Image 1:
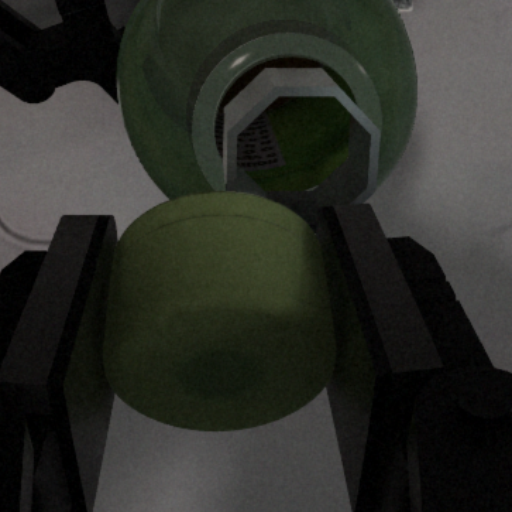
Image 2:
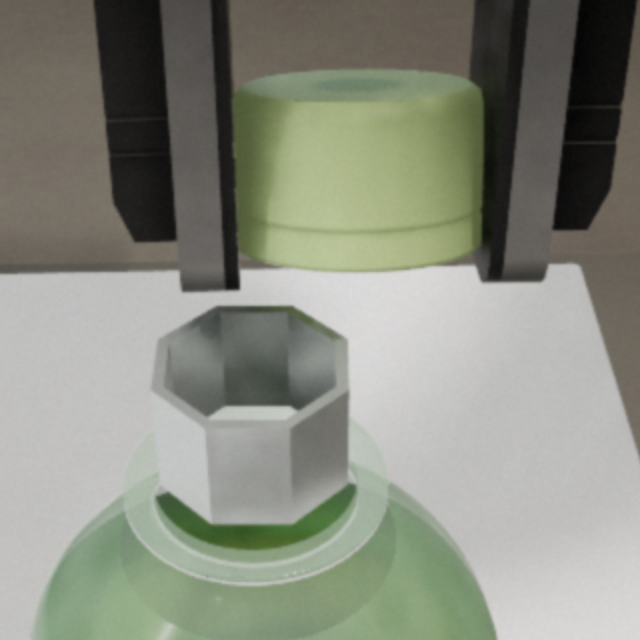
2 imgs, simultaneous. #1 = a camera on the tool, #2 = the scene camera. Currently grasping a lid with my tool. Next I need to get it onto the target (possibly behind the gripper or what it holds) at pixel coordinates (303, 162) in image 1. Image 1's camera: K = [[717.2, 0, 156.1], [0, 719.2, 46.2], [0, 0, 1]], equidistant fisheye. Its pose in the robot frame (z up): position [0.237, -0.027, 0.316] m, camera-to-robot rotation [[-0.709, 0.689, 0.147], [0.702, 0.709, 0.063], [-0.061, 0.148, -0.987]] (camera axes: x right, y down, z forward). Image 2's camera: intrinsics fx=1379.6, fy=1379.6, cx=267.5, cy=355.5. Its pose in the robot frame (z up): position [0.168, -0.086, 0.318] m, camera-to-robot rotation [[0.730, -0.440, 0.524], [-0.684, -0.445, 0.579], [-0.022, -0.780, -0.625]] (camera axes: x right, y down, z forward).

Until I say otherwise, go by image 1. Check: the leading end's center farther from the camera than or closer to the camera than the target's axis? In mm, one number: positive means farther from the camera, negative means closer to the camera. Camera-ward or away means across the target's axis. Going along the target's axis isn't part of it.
10.1

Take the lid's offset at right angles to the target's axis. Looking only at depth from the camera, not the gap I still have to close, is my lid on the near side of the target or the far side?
It's on the far side.

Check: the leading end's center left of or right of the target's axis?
left

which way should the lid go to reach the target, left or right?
right

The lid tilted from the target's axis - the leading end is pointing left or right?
right

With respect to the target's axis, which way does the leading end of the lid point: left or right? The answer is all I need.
right

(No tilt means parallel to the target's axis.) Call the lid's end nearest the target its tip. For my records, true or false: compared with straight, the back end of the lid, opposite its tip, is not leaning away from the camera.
False

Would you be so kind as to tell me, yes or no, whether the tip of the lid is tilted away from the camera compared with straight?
No
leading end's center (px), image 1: [217, 271]
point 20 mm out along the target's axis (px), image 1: [326, 214]
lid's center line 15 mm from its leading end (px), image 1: [219, 357]
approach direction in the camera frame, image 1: [0.06, -0.15, 0.99]
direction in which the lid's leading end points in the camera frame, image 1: [0.05, -0.47, 0.88]
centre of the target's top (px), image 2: [251, 363]
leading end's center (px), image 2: [357, 239]
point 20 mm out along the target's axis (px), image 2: [245, 216]
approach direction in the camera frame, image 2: [0.02, 0.78, 0.63]
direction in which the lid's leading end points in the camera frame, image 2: [0.02, 0.94, 0.33]
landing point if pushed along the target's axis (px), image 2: [356, 294]
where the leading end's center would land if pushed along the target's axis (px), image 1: [216, 247]

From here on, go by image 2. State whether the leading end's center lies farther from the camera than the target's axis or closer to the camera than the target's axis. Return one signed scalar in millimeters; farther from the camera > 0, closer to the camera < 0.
13.2

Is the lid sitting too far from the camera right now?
Yes
